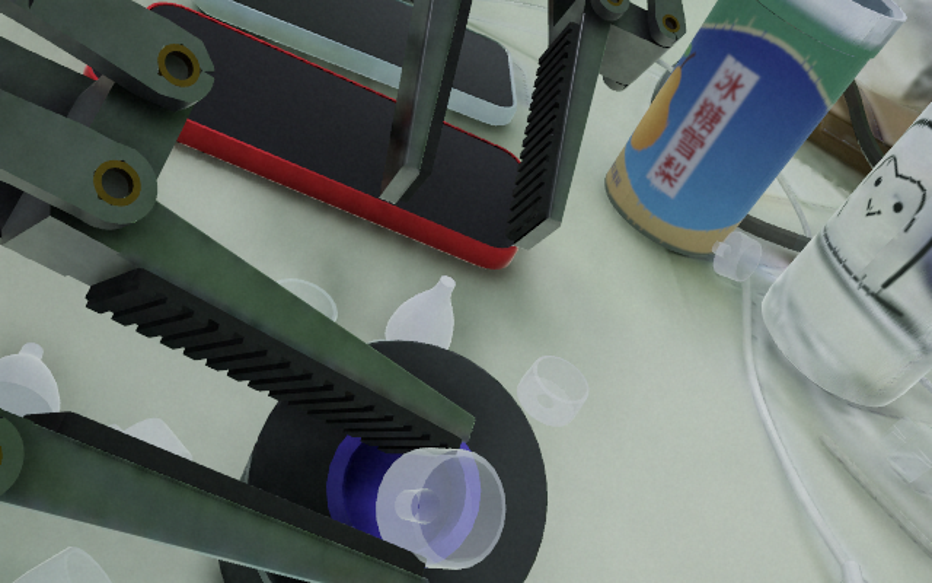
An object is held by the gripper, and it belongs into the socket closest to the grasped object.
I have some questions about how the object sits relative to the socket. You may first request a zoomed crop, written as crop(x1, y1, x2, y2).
crop(210, 293, 500, 583)
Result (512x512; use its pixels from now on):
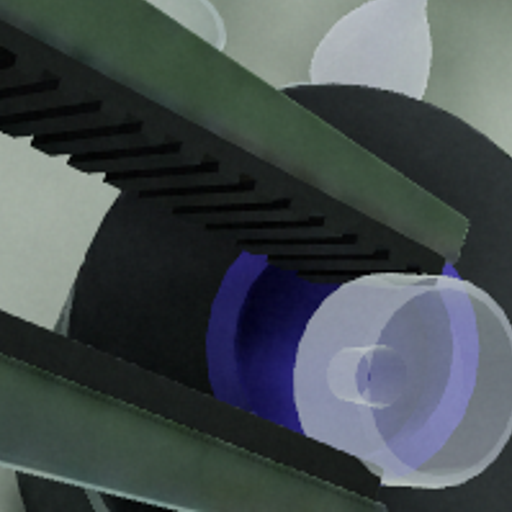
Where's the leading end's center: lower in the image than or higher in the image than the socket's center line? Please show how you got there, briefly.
Leading end at (348, 374), socket at (345, 344)
Gap along the axis ≈ 10.1 mm
Pushed straight in, it lands at (328, 382)
Its miss has a component of 38.1 px down in the image
Scale that way ≈ 9.41 px/mm
Offset = 38.1 / 9.41 = 4.0 mm
Answer: Lower
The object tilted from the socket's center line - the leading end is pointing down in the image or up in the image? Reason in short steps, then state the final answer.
Leading end at (348, 374)
10 mm back along its center line: (403, 378)
If it were straight, that would be at (372, 365)
The difference has a component of 11.2 px down in the image
At about 10.62 px/mm, that's 11.2 / 10.62 = 1.1 mm
Its back end leans asin(1.1 / 10) = 6° that way, so its leading end points up in the image
Answer: Up
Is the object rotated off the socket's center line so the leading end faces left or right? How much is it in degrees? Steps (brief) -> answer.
Leading end at (348, 374)
10 mm back along its center line: (403, 378)
If it were straight, that would be at (372, 365)
The difference has a component of 32.9 px right
At about 10.04 px/mm, that's 32.9 / 10.04 = 3.3 mm
Its back end leans asin(3.3 / 10) = 19° that way, so its leading end points left
Answer: Left, 19°
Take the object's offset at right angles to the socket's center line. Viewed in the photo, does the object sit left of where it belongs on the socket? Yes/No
Yes
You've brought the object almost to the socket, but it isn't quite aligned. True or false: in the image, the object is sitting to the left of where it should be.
True
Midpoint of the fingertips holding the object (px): (336, 364)
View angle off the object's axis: 32°
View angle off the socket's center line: 14°
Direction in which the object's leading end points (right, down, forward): [-0.58, 0.16, 0.80]
